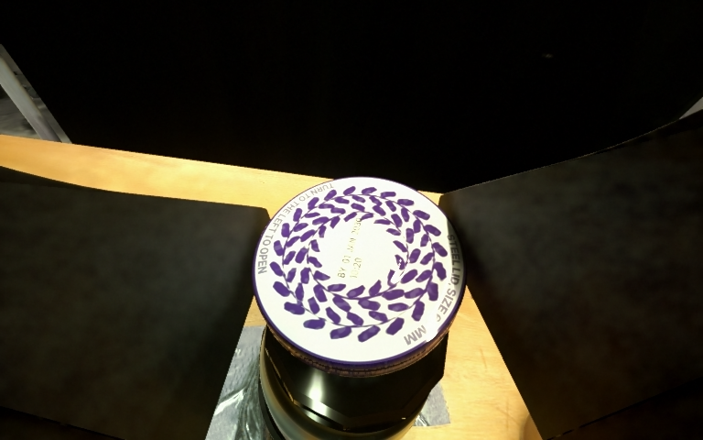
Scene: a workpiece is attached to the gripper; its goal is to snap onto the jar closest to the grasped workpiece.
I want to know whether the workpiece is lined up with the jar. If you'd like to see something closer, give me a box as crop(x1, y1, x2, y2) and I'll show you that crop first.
crop(130, 10, 560, 440)
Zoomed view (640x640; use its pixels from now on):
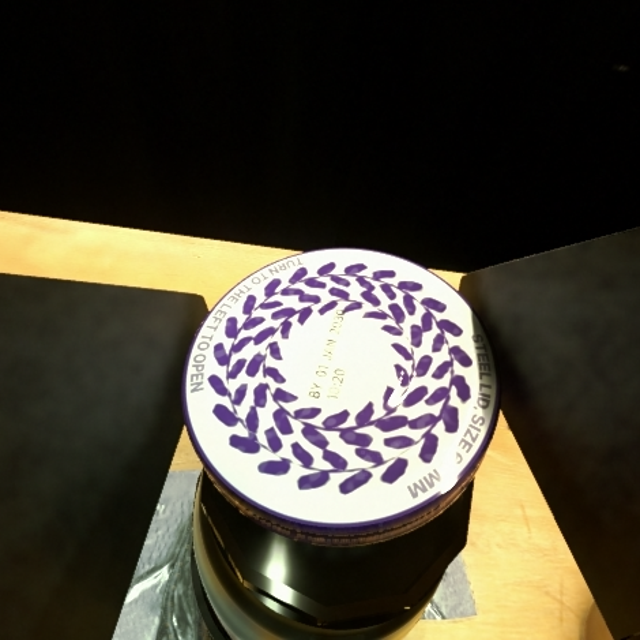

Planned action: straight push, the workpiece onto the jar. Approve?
No. Swing the workpiece's top 9 degrees right and 8 degrees away from the camera, pivoting on its leading end. Shift the workpiece 5.5 mm right and 11.7 mm towards the camera. Then slide it straight on.

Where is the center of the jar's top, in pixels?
(341, 448)

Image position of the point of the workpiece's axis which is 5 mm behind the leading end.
(338, 364)

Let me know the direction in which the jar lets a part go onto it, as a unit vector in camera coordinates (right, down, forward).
[-0.14, 0.67, 0.73]

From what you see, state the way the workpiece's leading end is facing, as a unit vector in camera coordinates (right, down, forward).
[0.06, 0.61, 0.79]

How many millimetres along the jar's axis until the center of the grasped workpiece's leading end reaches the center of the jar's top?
9.4 mm

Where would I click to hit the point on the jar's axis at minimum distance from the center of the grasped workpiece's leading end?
(349, 429)

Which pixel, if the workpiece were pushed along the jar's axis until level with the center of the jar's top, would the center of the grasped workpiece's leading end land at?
(333, 397)
